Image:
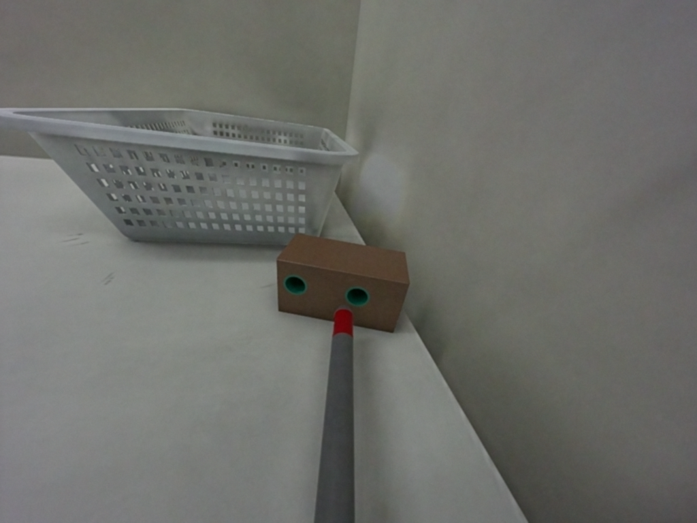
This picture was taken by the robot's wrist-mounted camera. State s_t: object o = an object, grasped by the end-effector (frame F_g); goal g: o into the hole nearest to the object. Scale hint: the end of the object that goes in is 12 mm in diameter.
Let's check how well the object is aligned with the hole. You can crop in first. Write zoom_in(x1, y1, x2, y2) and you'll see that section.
zoom_in(290, 270, 420, 400)
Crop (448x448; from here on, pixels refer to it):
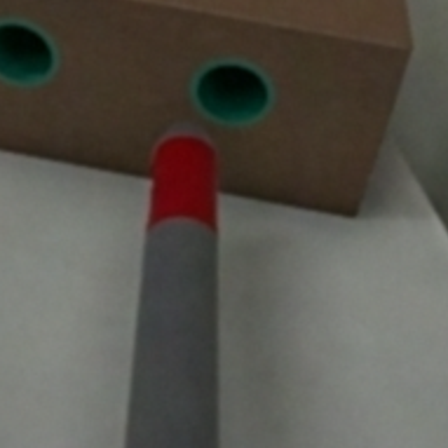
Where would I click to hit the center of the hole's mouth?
[232, 93]
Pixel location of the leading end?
[186, 136]
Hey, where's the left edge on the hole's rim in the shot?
[197, 86]
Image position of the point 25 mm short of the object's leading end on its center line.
[181, 236]
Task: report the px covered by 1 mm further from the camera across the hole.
3.9
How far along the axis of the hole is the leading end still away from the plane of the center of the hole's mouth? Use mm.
14.3 mm
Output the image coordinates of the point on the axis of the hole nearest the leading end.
[224, 142]
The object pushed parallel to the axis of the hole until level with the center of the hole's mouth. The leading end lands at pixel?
[196, 88]
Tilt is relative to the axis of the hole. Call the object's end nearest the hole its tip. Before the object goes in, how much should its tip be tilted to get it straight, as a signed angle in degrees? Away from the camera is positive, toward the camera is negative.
-4.3°
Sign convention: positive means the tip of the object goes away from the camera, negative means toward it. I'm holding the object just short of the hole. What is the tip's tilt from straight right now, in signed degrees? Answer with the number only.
4.3
